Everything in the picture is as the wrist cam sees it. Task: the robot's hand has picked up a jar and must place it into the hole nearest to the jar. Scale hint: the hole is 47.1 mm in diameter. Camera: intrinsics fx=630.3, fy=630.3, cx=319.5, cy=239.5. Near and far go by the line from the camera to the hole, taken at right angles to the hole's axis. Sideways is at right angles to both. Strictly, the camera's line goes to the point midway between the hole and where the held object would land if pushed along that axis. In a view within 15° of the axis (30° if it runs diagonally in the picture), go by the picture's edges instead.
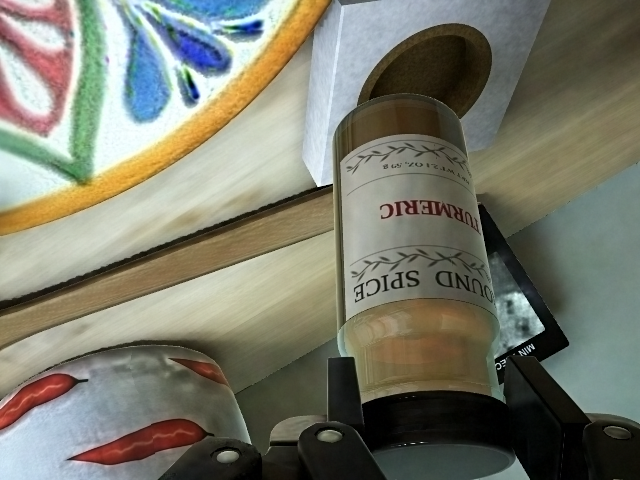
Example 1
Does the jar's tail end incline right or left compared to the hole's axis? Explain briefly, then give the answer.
Leading end at (396, 137)
50 mm back along its center line: (409, 258)
If it were straight, that would be at (468, 243)
The difference has a component of 55.8 px left
At about 3.27 px/mm, that's 55.8 / 3.27 = 17.1 mm
Its tail end leans asin(17.1 / 50) = 20° that way, so its leading end points right
So: left
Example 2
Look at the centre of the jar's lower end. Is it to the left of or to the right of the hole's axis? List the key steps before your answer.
Leading end at (396, 137), hole at (425, 91)
Gap along the axis ≈ 17.2 mm
Pushed straight in, it lands at (375, 107)
Its miss has a component of 49.4 px left
Scale that way ≈ 2.78 px/mm
Offset = 49.4 / 2.78 = 17.8 mm
So: left
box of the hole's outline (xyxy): [367, 35, 481, 139]
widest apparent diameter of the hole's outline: 131 px
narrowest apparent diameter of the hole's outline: 82 px
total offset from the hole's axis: 20.2 mm
